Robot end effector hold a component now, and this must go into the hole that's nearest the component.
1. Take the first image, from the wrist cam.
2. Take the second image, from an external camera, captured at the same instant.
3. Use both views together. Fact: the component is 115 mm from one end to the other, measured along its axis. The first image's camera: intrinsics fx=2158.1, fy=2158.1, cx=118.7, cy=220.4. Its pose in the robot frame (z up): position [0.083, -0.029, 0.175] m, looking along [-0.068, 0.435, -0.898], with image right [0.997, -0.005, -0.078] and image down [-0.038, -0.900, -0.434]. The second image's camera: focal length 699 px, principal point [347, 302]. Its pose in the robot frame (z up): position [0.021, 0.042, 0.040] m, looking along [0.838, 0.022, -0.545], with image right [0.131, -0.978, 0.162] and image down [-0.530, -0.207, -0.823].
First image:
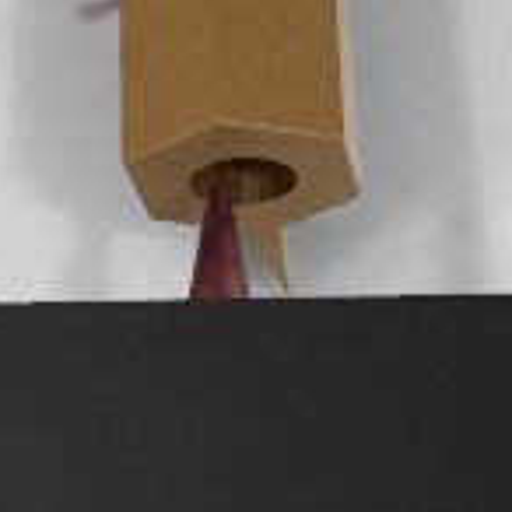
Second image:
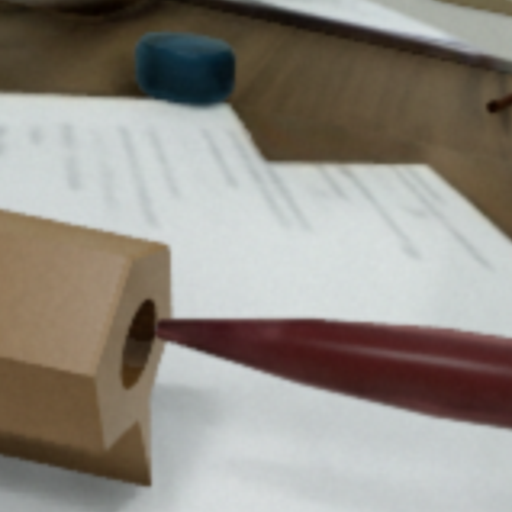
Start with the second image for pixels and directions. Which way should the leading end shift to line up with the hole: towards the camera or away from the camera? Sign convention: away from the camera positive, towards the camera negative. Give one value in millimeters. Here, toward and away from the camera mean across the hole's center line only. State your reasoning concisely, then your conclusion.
The second image: leading end at [154, 327], hole at [139, 343]
The first image: leading end at [218, 185], hole at [243, 181]
Let g be the gap along the axis, d the offset away from the second image's camera, and s the offset downward in the second image
s ≈ -2.0 mm
In the second image it looks 1.0 mm out along the axis: 0.96 g + 0.29 d = 1.0
In the first image it looks -2.3 mm across the axis (right is positive): 0.78 d - 0.62 s = -2.3
Solving: g = 2.4 mm, d = -4.5 mm
=> +4.5
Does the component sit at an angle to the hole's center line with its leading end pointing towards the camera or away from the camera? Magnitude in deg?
Away, 4 degrees
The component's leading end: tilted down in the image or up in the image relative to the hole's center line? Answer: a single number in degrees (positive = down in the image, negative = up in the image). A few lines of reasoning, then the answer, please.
Leading end at [154, 327]
30 mm back along its center line: [438, 371]
If it were straight, that would be at [434, 387]
The difference has a component of 16.1 px up in the image
At about 9.76 px/mm, that's 16.1 / 9.76 = 1.6 mm
Its back end leans asin(1.6 / 30) = 3° that way, so its leading end points down in the image
=> +3
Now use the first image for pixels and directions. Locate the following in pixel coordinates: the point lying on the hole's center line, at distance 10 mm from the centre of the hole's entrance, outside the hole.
[246, 276]
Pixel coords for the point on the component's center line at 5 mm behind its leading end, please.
[218, 231]
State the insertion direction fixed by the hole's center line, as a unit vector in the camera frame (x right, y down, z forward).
[0.00, -0.90, 0.44]
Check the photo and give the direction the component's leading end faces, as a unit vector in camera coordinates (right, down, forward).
[0.02, -0.86, 0.51]
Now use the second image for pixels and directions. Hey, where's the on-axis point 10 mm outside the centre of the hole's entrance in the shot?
[227, 362]
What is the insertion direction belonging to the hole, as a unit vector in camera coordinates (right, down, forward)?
[-0.98, -0.21, 0.02]
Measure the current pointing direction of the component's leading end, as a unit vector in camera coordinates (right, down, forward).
[-0.99, -0.15, 0.08]
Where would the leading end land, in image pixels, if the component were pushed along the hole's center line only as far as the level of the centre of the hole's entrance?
[131, 323]
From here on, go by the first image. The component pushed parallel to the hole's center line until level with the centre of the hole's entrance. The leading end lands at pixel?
[217, 161]
